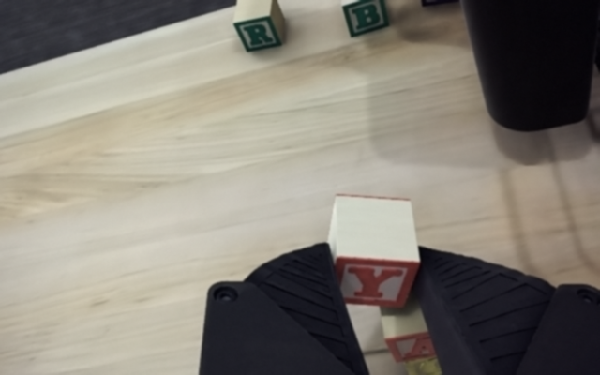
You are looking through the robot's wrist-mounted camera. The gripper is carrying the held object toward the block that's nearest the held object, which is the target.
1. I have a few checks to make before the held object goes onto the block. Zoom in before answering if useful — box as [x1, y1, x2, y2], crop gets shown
[220, 95, 500, 375]
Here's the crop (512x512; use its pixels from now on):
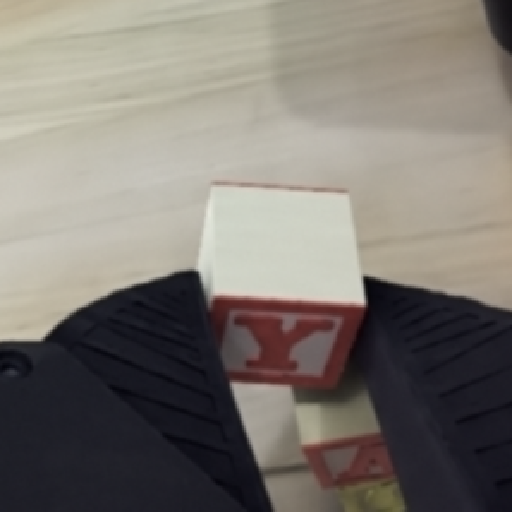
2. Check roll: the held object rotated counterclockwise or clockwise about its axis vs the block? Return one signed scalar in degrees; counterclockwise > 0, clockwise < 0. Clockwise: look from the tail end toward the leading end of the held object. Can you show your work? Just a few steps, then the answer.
Across its leading end, its midline runs from (196, 320) to (328, 329)
Matched to the block, that would run from (196, 324) to (327, 325)
So it's rolled about 4° clockwise
=> -4
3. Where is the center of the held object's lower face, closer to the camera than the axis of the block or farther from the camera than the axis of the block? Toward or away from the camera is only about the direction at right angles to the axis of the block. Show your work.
Leading end at (262, 325), block at (356, 372)
Gap along the axis ≈ 13.0 mm
Pushed straight on, it lands at (273, 349)
Its miss has a component of 50.3 px farther from the camera
Scale that way ≈ 4.14 px/mm
Offset = 50.3 / 4.14 = 12.1 mm
=> farther
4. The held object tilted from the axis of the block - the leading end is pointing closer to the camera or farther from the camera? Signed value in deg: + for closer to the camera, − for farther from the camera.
3
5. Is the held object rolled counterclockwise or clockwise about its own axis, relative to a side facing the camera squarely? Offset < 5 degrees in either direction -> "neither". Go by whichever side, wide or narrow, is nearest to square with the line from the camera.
counterclockwise
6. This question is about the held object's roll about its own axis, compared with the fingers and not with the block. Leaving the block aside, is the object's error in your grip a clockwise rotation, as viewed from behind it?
Yes
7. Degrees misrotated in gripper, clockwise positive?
+4°
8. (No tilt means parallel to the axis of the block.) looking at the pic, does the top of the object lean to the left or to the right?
right
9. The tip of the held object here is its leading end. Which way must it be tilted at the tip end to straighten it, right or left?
right
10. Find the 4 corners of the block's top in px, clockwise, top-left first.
(281, 323), (409, 299), (439, 427), (300, 449)
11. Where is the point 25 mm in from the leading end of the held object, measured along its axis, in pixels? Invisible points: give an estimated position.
(281, 253)
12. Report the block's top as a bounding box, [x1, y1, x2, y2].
[281, 299, 439, 449]
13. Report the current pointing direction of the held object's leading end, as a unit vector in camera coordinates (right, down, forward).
[-0.07, 0.69, 0.72]
